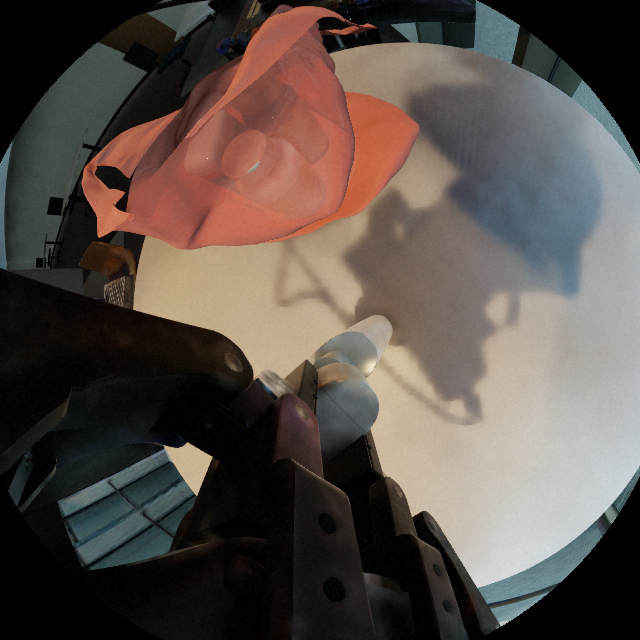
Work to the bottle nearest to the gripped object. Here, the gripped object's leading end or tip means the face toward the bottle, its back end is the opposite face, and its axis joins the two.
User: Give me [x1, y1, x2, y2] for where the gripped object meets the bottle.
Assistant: [260, 300, 400, 440]
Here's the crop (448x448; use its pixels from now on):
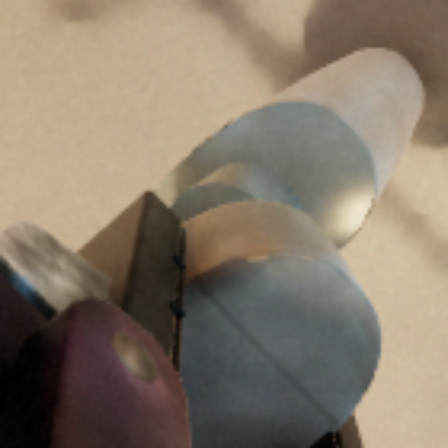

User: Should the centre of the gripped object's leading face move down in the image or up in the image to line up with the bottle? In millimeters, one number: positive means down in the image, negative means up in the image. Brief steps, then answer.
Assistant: Leading end at (192, 339), bottle at (219, 242)
Gap along the axis ≈ 13.8 mm
Pushed straight on, it lands at (225, 300)
Its miss has a component of 56.9 px down in the image
Scale that way ≈ 6.23 px/mm
Offset = 56.9 / 6.23 = 9.1 mm
=> -9.1

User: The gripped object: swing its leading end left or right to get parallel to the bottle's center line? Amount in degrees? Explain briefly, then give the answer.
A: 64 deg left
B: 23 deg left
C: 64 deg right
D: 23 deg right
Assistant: Leading end at (192, 339)
20 mm back along its center line: (197, 414)
If it were straight, that would be at (128, 411)
The difference has a component of 65.2 px right
At about 8.5 px/mm, that's 65.2 / 8.5 = 7.7 mm
Its back end leans asin(7.7 / 20) = 23° that way, so its leading end points left
=> D

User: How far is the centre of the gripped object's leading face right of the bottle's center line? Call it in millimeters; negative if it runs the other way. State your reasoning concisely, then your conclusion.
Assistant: Leading end at (192, 339), bottle at (219, 242)
Gap along the axis ≈ 13.8 mm
Pushed straight on, it lands at (225, 300)
Its miss has a component of 6.8 px right
Scale that way ≈ 6.49 px/mm
Offset = 6.8 / 6.49 = 1.0 mm
=> 1.0

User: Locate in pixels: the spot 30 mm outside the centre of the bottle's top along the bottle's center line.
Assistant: (132, 325)

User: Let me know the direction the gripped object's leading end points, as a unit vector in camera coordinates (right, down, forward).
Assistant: [-0.03, -0.09, 1.00]

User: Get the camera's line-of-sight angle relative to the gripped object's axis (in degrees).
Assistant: 25
